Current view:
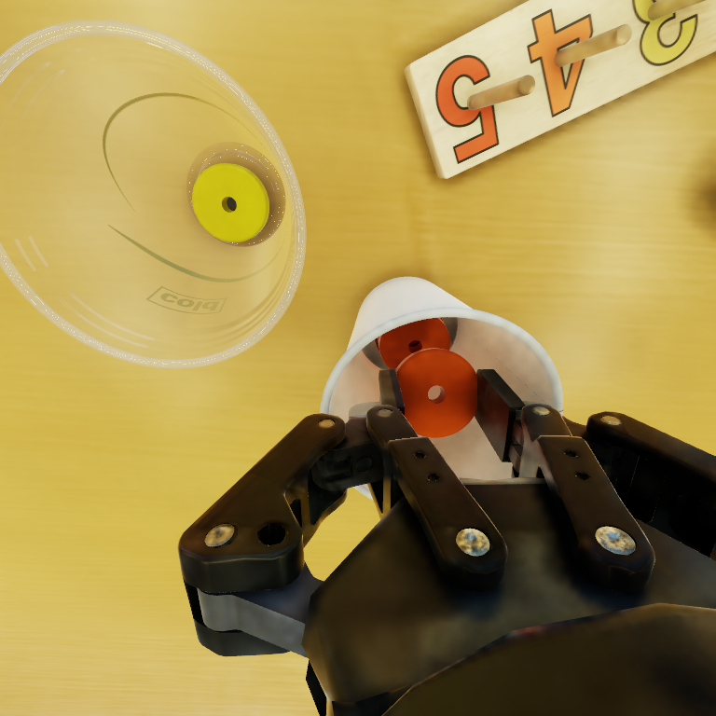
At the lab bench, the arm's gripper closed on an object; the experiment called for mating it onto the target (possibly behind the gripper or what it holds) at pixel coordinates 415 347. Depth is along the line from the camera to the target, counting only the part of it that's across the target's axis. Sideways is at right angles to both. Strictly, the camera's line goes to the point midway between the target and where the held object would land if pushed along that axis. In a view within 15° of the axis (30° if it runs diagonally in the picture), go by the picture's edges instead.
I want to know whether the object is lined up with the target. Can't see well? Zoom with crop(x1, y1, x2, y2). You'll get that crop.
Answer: crop(350, 240, 520, 410)
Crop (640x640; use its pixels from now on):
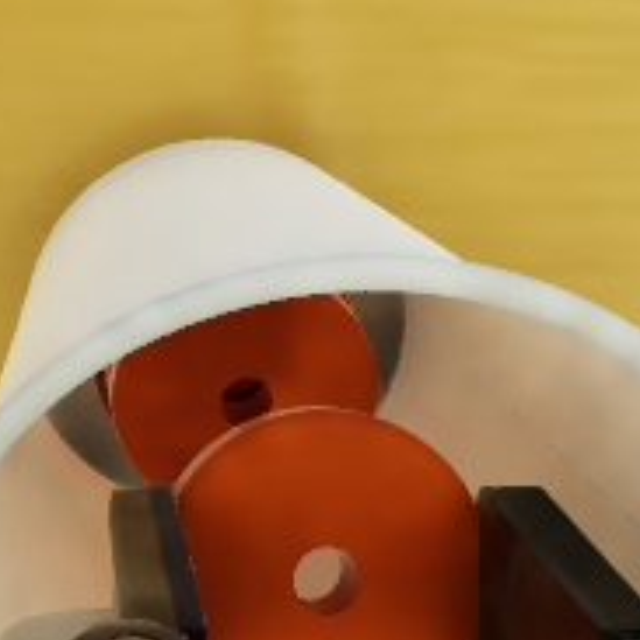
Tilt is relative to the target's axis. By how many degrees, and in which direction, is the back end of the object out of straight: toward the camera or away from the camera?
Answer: 18.9°, toward the camera
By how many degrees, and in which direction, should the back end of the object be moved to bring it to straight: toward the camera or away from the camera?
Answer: 18.9°, away from the camera
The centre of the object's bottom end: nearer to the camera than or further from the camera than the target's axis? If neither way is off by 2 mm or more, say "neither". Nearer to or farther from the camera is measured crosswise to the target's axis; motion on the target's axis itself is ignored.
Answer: further
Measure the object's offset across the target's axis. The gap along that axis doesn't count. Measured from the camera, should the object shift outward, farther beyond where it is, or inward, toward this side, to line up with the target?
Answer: Inward
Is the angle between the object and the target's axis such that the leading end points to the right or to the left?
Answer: left
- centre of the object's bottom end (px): (309, 568)
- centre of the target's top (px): (247, 403)
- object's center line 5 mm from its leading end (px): (318, 574)
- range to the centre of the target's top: 21.4 cm
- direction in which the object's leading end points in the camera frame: [-0.03, -0.07, 1.00]
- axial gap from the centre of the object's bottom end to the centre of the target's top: 41 mm
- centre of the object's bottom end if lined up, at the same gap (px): (298, 542)
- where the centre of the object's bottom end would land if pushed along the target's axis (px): (255, 425)
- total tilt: 20.7 deg
